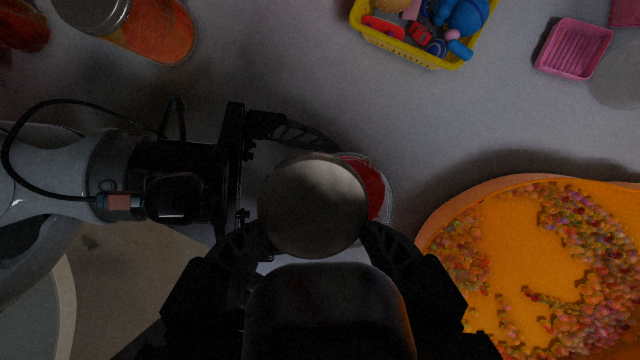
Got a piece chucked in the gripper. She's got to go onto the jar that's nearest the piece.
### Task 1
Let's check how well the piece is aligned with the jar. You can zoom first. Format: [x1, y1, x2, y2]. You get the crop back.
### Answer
[220, 100, 450, 330]
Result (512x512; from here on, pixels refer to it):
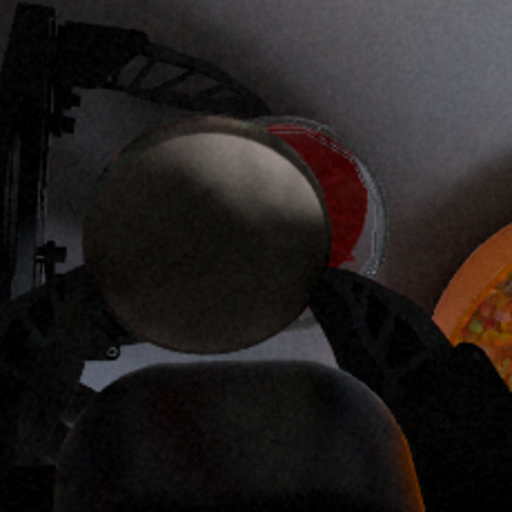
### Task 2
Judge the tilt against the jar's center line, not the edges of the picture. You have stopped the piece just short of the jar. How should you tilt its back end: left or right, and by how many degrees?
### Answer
Left, 12.3°
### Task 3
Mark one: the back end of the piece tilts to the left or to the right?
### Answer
right
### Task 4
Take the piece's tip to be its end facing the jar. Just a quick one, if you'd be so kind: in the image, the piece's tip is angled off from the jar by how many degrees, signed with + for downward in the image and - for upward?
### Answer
-9.4°
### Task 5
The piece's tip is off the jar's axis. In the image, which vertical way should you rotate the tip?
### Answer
Down
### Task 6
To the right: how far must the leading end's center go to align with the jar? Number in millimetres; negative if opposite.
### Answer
+22.9
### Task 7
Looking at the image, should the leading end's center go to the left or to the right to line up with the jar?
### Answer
right
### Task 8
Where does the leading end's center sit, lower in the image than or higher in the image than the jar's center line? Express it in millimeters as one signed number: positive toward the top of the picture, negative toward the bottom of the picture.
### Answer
+0.5
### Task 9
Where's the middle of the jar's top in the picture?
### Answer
(276,228)
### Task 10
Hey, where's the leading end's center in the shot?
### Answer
(207,237)
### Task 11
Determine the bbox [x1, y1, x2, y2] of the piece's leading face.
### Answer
[84, 116, 328, 343]
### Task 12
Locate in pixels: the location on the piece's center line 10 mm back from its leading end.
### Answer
(208,249)
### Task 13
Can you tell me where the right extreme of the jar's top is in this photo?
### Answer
(390,232)
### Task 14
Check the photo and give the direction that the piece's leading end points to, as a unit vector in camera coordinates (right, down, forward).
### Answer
[-0.05, -0.29, 0.96]
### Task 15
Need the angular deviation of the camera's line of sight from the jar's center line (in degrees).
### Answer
13.1°
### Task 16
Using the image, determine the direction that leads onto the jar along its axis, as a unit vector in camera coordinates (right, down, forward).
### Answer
[0.16, -0.12, 0.98]
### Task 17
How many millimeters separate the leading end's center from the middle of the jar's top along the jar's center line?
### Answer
Can't tell exactly when looking along the axis: probably 8 to 29 mm. A look from the side would settle it.
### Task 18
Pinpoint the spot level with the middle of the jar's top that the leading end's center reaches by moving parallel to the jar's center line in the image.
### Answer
(217,225)
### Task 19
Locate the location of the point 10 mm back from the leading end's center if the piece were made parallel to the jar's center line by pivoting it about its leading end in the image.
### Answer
(202,244)
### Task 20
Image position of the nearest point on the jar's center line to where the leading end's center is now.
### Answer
(273,241)
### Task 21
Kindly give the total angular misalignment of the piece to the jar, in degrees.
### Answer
15.6°
